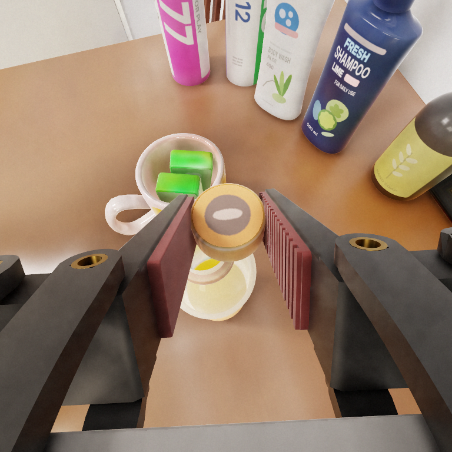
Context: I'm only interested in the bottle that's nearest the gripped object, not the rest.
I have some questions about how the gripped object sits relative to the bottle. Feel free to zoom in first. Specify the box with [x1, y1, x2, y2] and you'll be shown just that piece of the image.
[140, 170, 330, 360]
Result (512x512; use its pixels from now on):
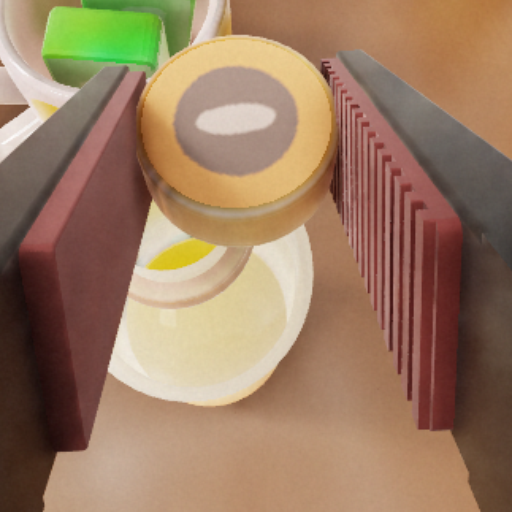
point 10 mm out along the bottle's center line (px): [165, 204]
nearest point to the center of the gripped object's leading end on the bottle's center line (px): [155, 177]
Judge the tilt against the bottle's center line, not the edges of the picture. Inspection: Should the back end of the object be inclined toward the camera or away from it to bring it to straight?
The back end should be inclined 5° toward the camera.
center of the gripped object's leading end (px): [238, 156]
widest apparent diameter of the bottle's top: 165 px
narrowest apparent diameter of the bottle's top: 154 px
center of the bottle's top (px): [170, 218]
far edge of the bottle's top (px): [158, 143]
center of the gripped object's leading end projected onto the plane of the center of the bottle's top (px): [239, 200]
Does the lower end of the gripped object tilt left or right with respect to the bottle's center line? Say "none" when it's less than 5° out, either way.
none
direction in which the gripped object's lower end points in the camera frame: [0.04, 0.43, 0.90]
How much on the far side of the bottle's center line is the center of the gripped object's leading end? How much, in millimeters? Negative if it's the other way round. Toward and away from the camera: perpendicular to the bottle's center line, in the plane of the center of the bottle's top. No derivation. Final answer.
0.9
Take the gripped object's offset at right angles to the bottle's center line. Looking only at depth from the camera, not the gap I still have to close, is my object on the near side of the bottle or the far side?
It's on the far side.
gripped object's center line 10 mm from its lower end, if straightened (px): [238, 134]
